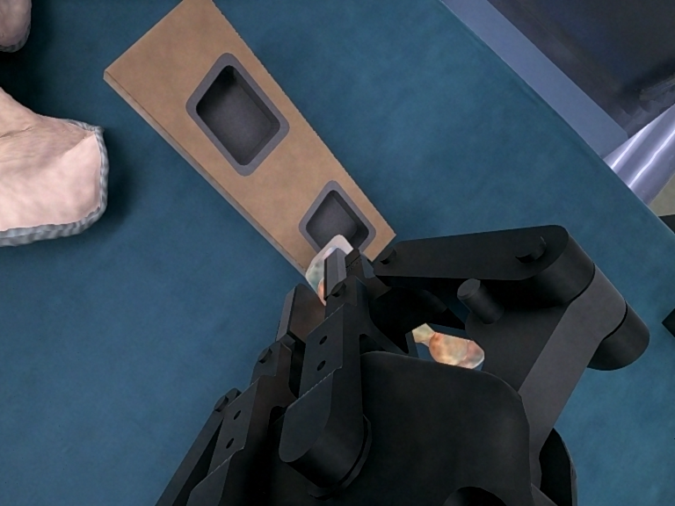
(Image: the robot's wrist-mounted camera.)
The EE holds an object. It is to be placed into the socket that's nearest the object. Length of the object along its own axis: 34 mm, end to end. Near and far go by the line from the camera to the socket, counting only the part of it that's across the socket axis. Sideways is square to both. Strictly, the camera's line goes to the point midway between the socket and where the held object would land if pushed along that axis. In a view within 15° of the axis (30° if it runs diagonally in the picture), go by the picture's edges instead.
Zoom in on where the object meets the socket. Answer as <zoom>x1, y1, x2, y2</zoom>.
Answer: <zoom>240, 150, 460, 370</zoom>
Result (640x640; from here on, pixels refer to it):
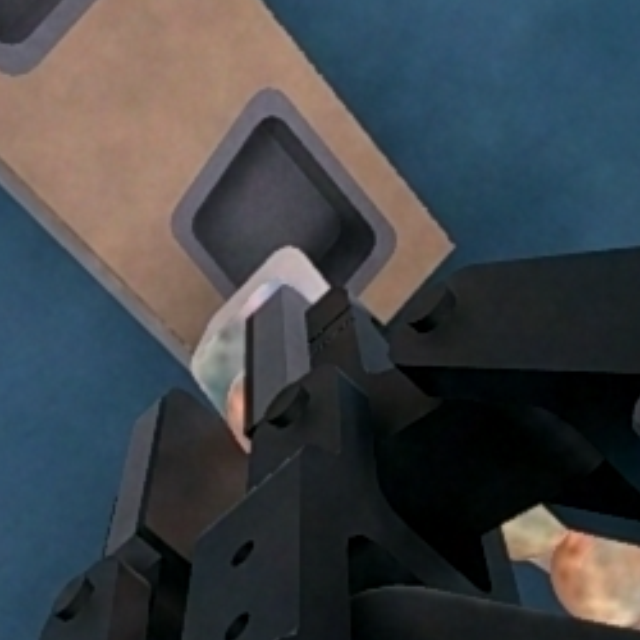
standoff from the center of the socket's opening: 11 mm
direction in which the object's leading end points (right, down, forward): [0.09, -0.28, 0.95]

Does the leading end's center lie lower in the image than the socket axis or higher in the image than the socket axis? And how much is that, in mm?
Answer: lower, 15 mm
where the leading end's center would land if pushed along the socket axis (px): (264, 330)
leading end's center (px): (296, 349)

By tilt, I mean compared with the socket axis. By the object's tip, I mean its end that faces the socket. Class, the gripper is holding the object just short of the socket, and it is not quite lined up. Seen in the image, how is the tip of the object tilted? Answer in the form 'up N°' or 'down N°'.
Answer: up 17°

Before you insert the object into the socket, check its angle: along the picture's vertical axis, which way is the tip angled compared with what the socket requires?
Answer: Up

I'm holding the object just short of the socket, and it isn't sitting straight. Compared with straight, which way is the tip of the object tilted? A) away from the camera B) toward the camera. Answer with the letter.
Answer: A

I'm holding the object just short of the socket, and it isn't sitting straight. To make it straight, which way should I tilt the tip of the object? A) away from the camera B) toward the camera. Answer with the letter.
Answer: B
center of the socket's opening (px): (281, 232)
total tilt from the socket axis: 33 degrees
